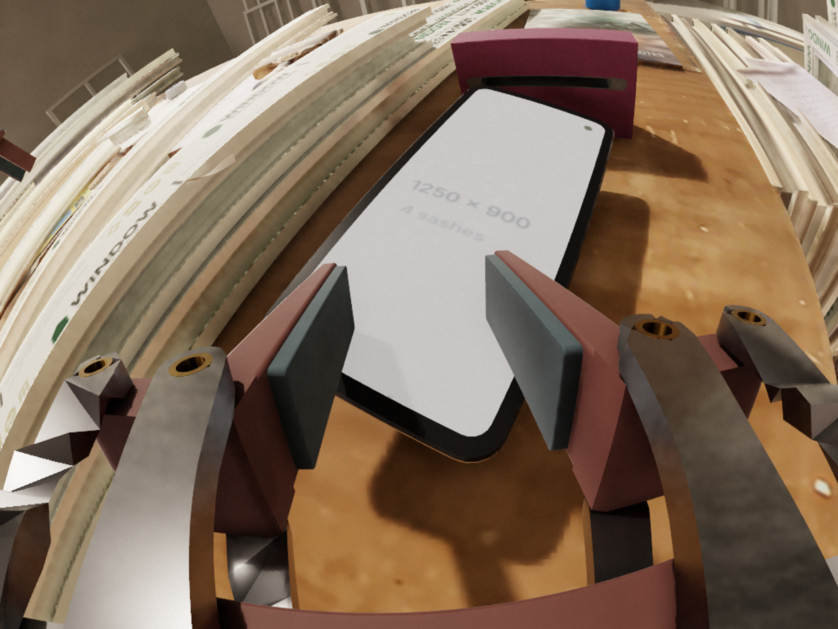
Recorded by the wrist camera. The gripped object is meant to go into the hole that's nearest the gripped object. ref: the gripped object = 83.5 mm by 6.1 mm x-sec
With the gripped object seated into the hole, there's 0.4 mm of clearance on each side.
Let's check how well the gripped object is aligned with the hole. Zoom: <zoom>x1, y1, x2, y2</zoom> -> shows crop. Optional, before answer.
<zoom>300, 30, 810, 540</zoom>
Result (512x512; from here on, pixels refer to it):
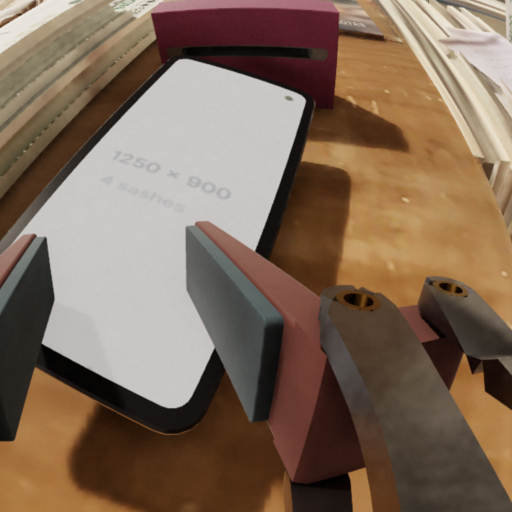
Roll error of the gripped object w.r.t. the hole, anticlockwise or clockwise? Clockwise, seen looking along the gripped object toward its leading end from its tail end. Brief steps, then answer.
Across its leading end, its midline runs from (186, 58) to (305, 95)
Matched to the hole, that would run from (186, 70) to (307, 83)
So it's rolled about 13° clockwise
So: clockwise
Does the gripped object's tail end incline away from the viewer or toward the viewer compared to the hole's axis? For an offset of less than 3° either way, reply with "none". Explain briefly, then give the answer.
Leading end at (245, 74)
50 mm back along its center line: (218, 116)
If it were straight, that would be at (241, 120)
The difference has a component of 1.0 px away from the viewer
At about 1.81 px/mm, that's 1.0 / 1.81 = 0.6 mm
Its tail end leans asin(0.6 / 50) = 1° that way, so its leading end points toward the viewer
So: none
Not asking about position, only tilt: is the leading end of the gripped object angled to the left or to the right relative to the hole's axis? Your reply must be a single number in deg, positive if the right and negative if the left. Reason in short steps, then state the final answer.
Leading end at (245, 74)
50 mm back along its center line: (218, 116)
If it were straight, that would be at (241, 120)
The difference has a component of 24.0 px to the left
At about 2.18 px/mm, that's 24.0 / 2.18 = 11.0 mm
Its tail end leans asin(11.0 / 50) = 13° that way, so its leading end points to the right
So: 13
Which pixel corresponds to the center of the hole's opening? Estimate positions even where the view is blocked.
(246, 50)
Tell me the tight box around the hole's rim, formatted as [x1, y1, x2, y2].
[181, 47, 312, 58]
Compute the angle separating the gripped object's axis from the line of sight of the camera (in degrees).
28
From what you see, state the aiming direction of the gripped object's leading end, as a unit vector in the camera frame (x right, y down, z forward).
[0.48, -0.77, 0.42]
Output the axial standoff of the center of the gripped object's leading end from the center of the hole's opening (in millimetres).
37.7
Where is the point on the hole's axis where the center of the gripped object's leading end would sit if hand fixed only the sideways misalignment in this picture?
(245, 74)
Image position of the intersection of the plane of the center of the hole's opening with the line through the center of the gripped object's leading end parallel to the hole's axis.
(246, 50)
